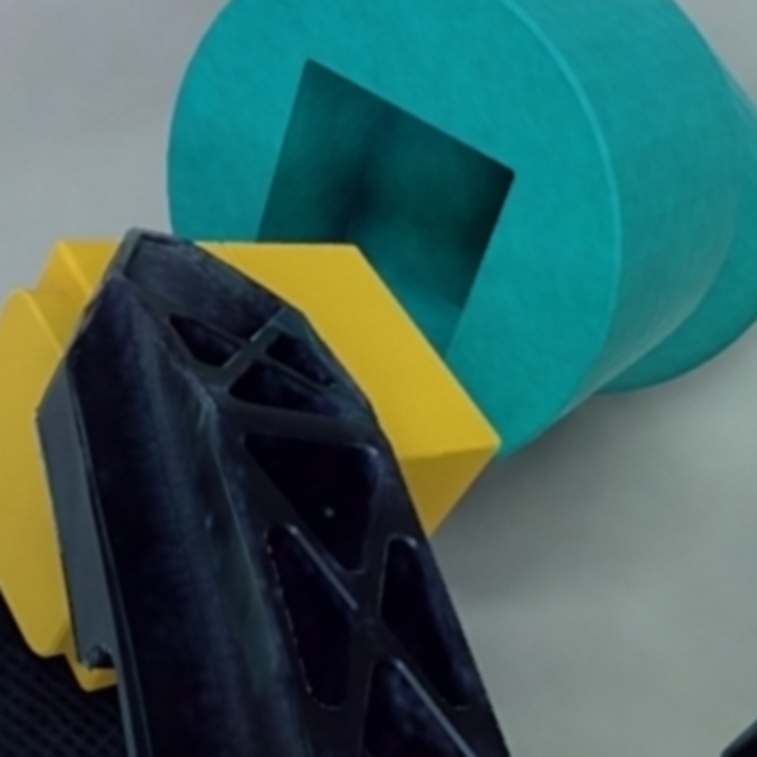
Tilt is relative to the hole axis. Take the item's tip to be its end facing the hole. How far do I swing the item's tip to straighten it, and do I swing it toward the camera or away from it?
8°, away from the camera
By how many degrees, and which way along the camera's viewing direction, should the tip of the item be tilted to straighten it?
8° away from the camera
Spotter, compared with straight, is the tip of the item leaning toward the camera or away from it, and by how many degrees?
Toward the camera, 8°
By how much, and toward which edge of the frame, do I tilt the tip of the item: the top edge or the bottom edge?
16° toward the top edge
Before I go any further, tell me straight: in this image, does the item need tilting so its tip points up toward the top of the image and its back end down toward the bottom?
Yes
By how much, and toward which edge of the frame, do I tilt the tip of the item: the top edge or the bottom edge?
16° toward the top edge
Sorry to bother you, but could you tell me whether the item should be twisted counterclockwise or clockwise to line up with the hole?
Counterclockwise
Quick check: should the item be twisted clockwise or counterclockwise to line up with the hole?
counterclockwise
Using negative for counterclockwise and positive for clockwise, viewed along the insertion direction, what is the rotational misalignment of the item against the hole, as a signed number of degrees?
+13°
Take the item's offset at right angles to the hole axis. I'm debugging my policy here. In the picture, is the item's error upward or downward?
Downward
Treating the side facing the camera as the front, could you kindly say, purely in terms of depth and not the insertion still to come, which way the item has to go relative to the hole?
Toward the back
